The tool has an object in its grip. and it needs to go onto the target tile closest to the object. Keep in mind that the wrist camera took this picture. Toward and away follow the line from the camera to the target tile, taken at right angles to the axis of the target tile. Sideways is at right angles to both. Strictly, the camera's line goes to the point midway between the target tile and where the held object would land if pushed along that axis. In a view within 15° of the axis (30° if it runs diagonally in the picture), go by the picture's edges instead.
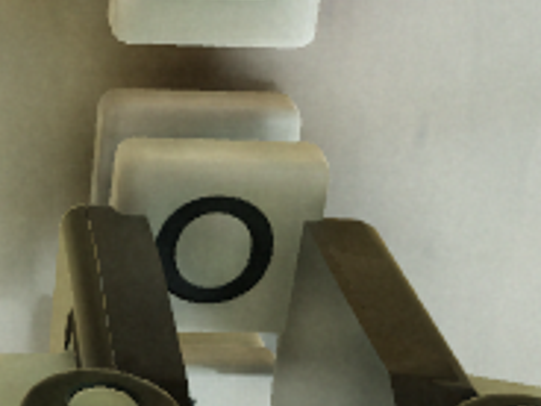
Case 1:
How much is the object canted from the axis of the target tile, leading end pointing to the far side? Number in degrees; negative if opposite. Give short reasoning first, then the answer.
Leading end at [207, 226]
10 mm back along its center line: [227, 287]
If it were straight, that would be at [227, 277]
The difference has a component of 9.0 px to the far side
At about 9.86 px/mm, that's 9.0 / 9.86 = 0.9 mm
Its back end leans asin(0.9 / 10) = 5° that way, so its leading end points to the near side
=> -5
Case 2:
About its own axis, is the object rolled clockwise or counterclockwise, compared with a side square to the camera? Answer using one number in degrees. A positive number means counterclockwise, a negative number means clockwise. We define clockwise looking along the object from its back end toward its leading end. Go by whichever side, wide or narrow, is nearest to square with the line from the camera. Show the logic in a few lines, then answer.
Across its leading end, its midline runs from [106, 223] to [309, 229]
Square to the camera, that would run from [110, 256] to [307, 196]
So it's rolled about 22° clockwise
=> -22
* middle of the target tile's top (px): [195, 197]
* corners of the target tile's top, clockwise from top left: [104, 104], [306, 109], [282, 287], [88, 282]
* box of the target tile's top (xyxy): [88, 104, 306, 287]
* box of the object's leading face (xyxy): [96, 135, 324, 312]
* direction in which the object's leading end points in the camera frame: [0.00, -0.47, 0.88]
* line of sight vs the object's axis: 34°
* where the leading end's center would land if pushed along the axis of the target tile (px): [196, 197]
